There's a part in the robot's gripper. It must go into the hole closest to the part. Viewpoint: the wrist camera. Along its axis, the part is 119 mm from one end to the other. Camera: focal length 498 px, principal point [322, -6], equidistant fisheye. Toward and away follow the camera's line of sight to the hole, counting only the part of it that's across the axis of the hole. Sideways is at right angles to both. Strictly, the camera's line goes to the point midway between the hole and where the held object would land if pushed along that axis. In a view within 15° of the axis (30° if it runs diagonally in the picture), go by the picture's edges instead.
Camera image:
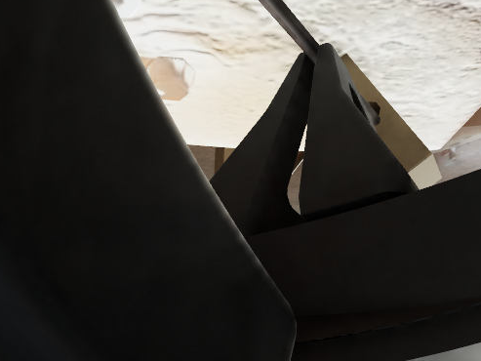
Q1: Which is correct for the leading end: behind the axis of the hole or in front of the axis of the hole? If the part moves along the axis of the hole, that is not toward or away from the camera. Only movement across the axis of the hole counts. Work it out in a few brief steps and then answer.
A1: Leading end at [374, 120], hole at [370, 110]
Gap along the axis ≈ 4.2 mm
Pushed straight in, it lands at [377, 124]
Its miss has a component of 15.7 px toward the viewer
Scale that way ≈ 2.06 px/mm
Offset = 15.7 / 2.06 = 7.6 mm
=> in front
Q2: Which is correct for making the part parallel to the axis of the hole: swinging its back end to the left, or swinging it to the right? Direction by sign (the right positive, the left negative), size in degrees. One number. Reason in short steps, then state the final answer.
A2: Leading end at [374, 120]
50 mm back along its center line: [327, 66]
If it were straight, that would be at [338, 58]
The difference has a component of 13.5 px to the left
At about 3.03 px/mm, that's 13.5 / 3.03 = 4.5 mm
Its back end leans asin(4.5 / 50) = 5° that way, so its leading end points to the right
=> 5
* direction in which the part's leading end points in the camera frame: [0.40, 0.56, 0.72]
